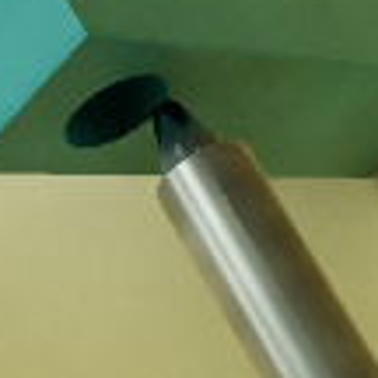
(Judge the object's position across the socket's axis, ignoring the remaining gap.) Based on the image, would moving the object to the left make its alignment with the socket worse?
No
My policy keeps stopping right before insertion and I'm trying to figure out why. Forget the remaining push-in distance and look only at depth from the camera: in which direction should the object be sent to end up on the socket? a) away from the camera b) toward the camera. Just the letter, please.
b
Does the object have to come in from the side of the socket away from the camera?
Yes
